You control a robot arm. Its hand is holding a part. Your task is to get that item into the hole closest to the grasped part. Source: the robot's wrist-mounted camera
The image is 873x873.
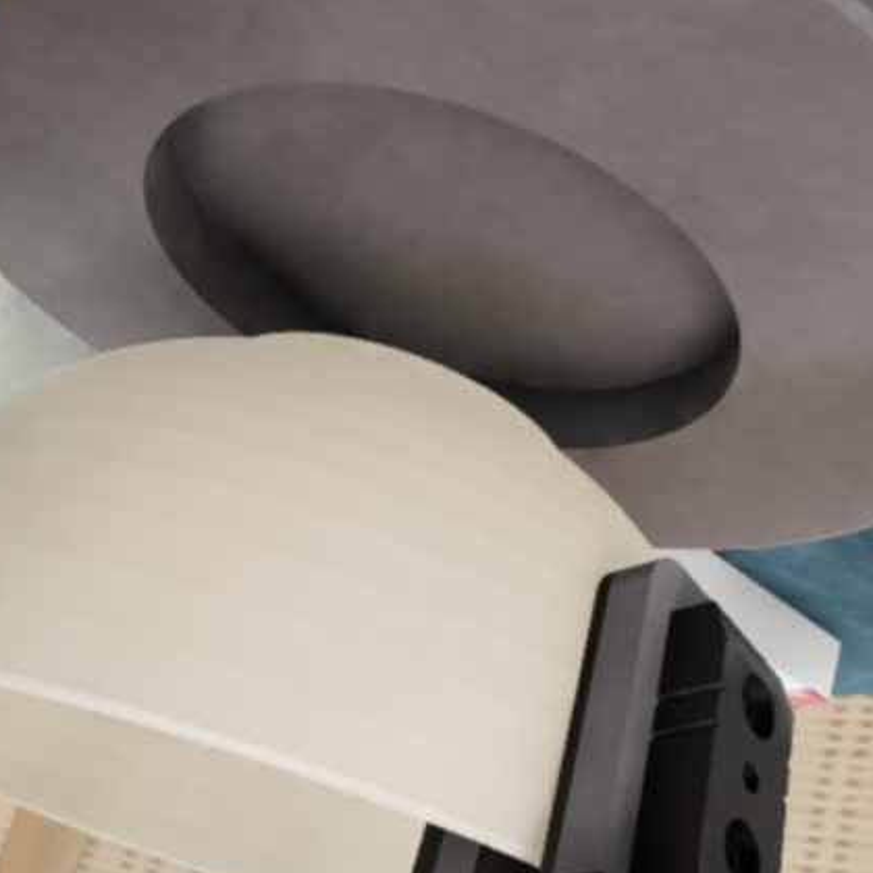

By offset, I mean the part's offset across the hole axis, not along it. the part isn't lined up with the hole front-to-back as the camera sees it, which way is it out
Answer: back, away from the camera

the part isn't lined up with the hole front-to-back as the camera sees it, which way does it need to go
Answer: forward, toward the camera

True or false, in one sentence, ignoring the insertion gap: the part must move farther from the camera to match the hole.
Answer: False, it must not move farther from the camera.
